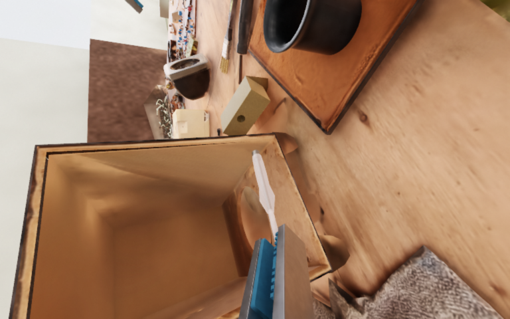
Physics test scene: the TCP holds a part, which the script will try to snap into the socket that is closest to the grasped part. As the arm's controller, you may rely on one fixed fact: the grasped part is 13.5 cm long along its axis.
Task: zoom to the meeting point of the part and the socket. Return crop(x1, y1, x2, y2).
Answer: crop(190, 110, 290, 210)
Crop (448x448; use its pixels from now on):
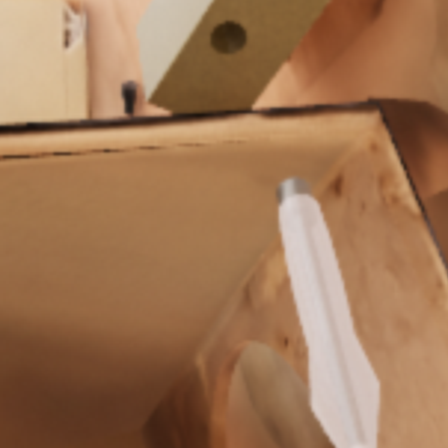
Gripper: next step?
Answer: Move the part 5.8 mm left. Then guide it straight in.
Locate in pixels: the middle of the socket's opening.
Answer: [228, 38]
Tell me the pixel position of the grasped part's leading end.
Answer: [293, 190]
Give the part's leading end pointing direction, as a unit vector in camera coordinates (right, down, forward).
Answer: [-0.16, -0.65, 0.74]
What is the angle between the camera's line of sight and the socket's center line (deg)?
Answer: 32°
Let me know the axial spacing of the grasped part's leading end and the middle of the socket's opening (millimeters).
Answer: 74.0 mm
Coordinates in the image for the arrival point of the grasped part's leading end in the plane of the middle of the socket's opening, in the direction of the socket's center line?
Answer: [247, 33]
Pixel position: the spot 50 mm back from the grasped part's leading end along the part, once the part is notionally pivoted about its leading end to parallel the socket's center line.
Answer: [340, 348]
